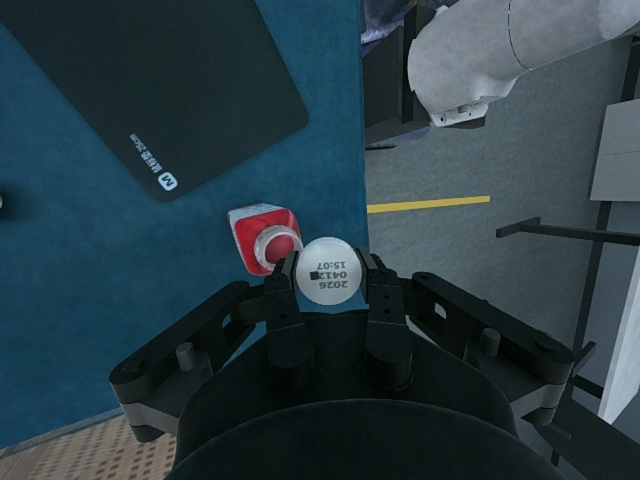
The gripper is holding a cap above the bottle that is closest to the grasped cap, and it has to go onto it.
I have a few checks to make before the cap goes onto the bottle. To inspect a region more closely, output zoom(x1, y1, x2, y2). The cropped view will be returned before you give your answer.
zoom(200, 170, 360, 330)
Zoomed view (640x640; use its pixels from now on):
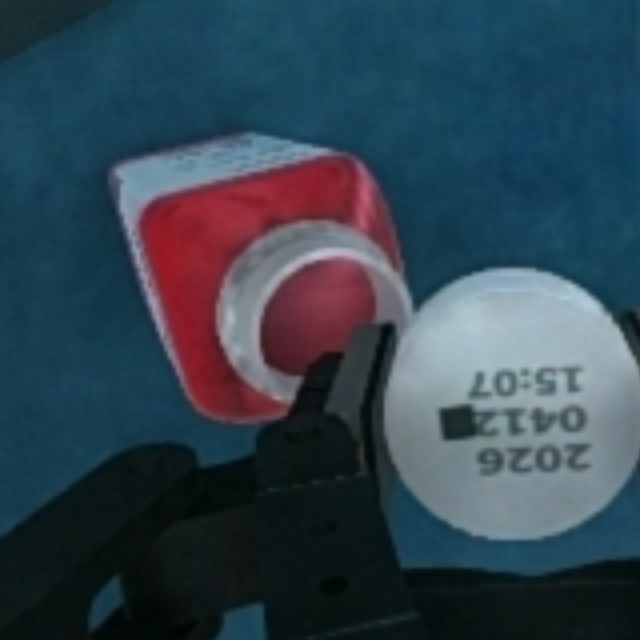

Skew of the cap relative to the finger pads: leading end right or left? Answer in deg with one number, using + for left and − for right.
0

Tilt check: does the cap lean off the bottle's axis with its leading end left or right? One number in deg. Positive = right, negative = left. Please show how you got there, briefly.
Leading end at (511, 386)
10 mm back along its center line: (514, 405)
If it were straight, that would be at (540, 405)
The difference has a component of 24.0 px left
At about 5.76 px/mm, that's 24.0 / 5.76 = 4.2 mm
Its back end leans asin(4.2 / 10) = 25° that way, so its leading end points right
Answer: 25
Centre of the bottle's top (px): (335, 331)
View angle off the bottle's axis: 21 degrees
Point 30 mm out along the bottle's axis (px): (384, 373)
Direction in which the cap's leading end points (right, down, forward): [0.00, -0.17, 0.99]
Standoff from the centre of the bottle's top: 42.0 mm
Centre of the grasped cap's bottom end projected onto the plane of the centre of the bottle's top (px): (420, 328)
